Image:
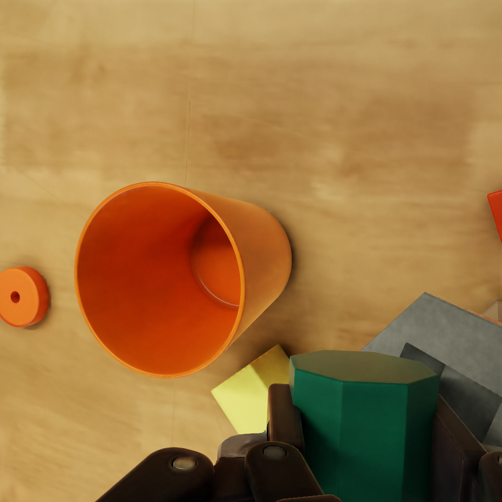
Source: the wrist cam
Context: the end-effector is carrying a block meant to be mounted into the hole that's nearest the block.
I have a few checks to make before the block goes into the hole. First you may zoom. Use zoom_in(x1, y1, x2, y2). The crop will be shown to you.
zoom_in(222, 220, 502, 500)
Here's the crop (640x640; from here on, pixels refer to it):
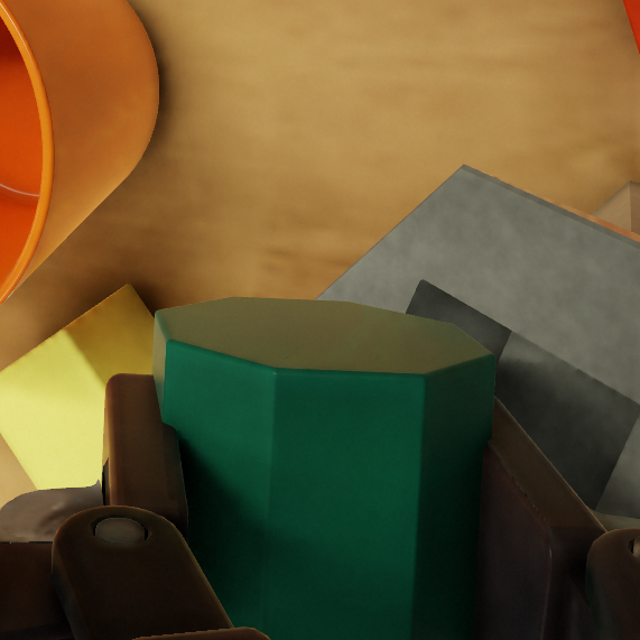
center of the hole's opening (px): x=459, y=472
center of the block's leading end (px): x=392, y=458
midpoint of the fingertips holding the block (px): x=295, y=453
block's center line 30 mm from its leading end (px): x=248, y=511
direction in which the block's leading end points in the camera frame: [0.71, 0.01, 0.70]
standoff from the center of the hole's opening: 12.7 mm
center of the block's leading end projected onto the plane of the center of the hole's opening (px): x=458, y=473

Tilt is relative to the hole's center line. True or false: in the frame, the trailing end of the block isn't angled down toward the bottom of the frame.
False

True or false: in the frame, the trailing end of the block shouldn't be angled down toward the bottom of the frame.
True

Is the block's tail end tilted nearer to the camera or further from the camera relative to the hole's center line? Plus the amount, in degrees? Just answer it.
nearer, 12.3°

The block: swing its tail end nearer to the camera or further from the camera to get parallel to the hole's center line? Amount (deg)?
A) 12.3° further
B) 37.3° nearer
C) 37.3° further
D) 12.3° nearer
A

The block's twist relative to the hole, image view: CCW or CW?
CCW

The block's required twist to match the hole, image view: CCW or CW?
CW
